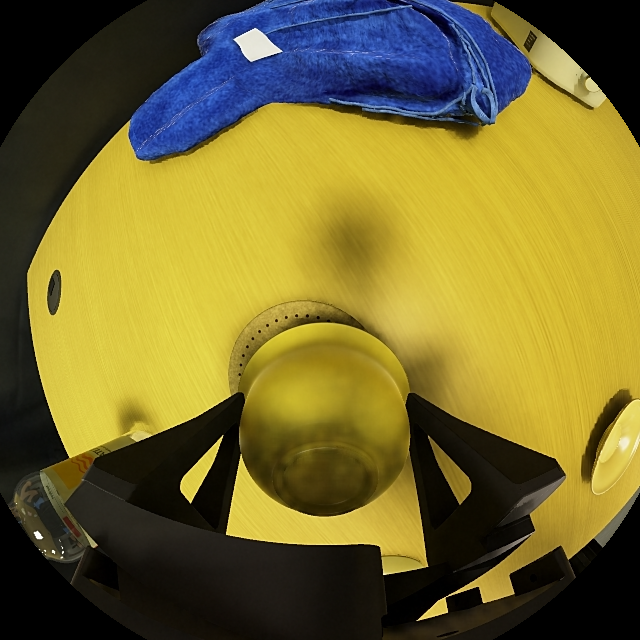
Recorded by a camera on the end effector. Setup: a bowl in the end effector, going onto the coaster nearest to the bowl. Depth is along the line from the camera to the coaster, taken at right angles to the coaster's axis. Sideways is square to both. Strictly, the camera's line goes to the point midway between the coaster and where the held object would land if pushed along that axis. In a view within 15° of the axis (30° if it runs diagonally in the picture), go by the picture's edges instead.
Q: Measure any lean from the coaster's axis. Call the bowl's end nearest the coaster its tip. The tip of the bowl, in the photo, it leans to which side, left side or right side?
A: left
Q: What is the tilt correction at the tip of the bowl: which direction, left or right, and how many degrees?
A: Right, 10°
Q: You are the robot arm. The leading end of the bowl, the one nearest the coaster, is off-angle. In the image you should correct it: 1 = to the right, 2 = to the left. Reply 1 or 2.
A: 1
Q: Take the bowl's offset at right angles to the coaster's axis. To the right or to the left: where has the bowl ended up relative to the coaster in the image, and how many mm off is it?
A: To the right, 17.7 mm
